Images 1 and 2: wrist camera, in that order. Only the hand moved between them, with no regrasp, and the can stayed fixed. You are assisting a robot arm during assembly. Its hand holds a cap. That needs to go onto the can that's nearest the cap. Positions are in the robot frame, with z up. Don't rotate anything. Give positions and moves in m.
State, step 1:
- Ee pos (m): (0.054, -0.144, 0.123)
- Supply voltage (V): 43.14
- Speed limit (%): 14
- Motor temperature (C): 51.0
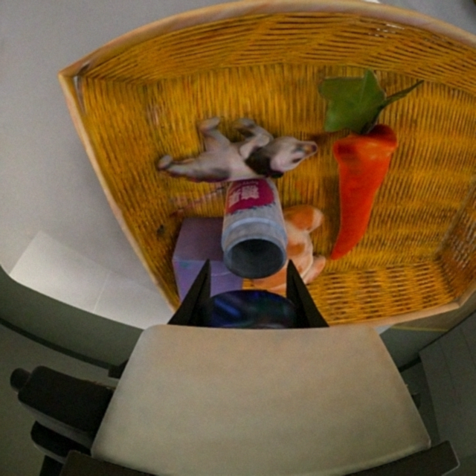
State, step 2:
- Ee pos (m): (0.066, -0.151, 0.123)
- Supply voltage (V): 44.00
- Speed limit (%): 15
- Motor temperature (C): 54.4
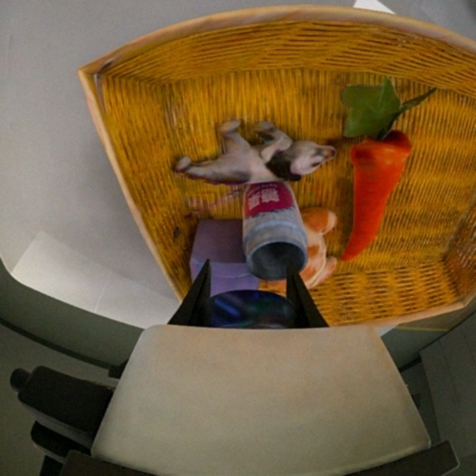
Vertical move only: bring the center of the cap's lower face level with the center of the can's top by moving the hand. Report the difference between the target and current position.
(0.000, 0.000, -0.039)

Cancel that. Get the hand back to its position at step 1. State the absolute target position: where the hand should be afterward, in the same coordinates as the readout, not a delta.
(0.054, -0.144, 0.123)

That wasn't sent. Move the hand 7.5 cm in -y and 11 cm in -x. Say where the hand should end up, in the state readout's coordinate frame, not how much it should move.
(-0.044, -0.226, 0.123)
